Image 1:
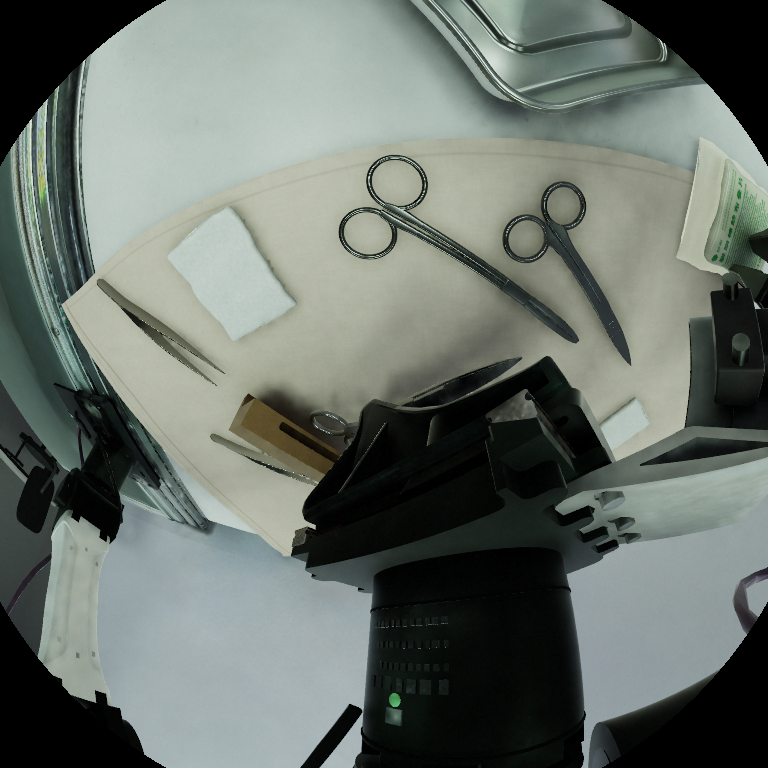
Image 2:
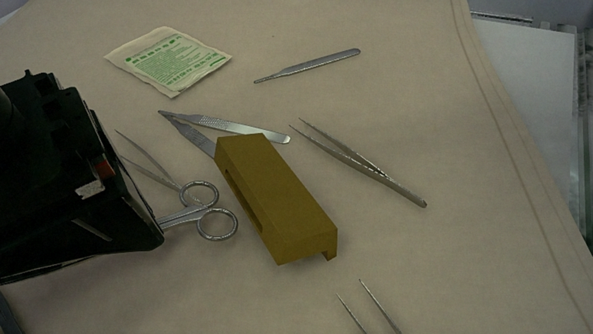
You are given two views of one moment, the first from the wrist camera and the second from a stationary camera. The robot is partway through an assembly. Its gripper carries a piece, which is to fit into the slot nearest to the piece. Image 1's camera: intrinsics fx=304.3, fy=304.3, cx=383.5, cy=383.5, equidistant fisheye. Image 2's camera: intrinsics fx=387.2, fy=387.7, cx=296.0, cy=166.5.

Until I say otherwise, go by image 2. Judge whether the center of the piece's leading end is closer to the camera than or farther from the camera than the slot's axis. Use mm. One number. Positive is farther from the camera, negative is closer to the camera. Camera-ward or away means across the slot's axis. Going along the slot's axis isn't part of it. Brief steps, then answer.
Image 2: leading end at (226, 203), slot at (242, 199)
Image 1: leading end at (336, 438), slot at (315, 446)
Let g be the gap along the axis, d the offset away from image 2's camera, and s the offset downward in image 2
s ≈ 0.5 mm
In image 2 it looks 11.3 mm out along the axis: 0.91 g + 0.41 d = 11.3
In image 1 it looks 15.3 mm out along the axis: 0.47 g + 0.86 d - 0.2 s = 15.3
Solving: g = 5.8 mm, d = 14.8 mm
So: +14.8
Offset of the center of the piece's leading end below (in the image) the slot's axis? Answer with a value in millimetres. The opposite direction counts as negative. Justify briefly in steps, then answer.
Leading end at (226, 203), slot at (242, 199)
Gap along the axis ≈ 5.7 mm
Pushed straight in, it lands at (234, 201)
Its miss has a component of 0.8 px down in the image
Scale that way ≈ 1.47 px/mm
Offset = 0.8 / 1.47 = 0.5 mm
So: +0.5
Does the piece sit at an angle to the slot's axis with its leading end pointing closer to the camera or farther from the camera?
Closer
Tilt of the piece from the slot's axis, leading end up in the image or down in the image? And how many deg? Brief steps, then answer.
Leading end at (226, 203)
50 mm back along its center line: (153, 228)
If it were straight, that would be at (151, 218)
The difference has a component of 10.2 px down in the image
At about 1.62 px/mm, that's 10.2 / 1.62 = 6.3 mm
Its back end leans asin(6.3 / 50) = 7° that way, so its leading end points up in the image
So: Up, 7°
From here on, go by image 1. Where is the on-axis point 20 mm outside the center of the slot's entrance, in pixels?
(329, 444)
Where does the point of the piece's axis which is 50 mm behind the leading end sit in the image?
(381, 419)
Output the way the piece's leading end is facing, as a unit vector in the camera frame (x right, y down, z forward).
[-0.64, 0.35, 0.68]
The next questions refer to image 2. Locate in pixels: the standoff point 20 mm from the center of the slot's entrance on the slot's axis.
(214, 204)
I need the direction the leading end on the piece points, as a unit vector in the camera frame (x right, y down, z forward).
[0.82, -0.27, 0.51]
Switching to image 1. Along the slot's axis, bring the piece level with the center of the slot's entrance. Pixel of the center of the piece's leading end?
(331, 439)
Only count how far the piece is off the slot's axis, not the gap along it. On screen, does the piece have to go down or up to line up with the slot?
Down
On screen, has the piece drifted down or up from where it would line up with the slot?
Up
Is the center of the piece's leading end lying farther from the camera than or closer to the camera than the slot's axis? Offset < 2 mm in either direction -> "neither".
Farther
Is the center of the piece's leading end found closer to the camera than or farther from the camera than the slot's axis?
Farther
